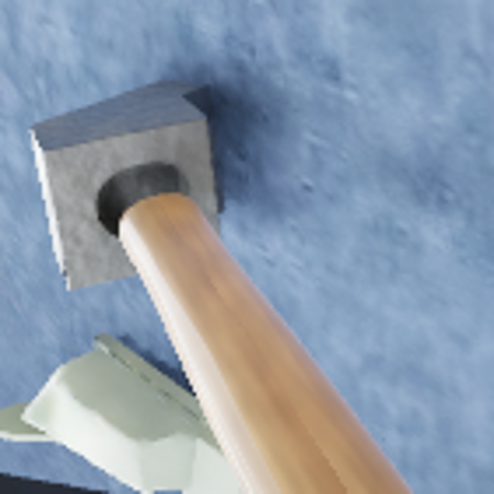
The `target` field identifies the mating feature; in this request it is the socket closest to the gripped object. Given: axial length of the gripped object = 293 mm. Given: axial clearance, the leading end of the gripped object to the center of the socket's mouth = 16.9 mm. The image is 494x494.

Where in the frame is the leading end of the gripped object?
(160, 224)
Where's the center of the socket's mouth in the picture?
(144, 201)
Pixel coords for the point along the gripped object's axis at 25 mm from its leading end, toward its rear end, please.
(176, 251)
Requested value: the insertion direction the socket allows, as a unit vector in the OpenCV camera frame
[-0.22, -0.35, 0.91]
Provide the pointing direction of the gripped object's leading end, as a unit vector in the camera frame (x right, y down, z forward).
[-0.18, -0.34, 0.92]
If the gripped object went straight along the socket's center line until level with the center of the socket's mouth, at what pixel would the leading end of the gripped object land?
(148, 207)
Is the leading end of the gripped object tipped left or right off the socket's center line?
Right
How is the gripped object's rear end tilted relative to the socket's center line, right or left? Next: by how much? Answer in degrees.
Left, 2°
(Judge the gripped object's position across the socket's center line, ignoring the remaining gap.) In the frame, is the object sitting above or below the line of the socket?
Below
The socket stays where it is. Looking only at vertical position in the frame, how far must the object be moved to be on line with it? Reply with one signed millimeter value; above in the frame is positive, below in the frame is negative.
+2.1 mm
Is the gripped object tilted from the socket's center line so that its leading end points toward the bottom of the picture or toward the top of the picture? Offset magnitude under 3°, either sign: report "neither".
neither
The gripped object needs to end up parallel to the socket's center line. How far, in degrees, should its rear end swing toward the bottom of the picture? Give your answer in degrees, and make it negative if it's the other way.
1
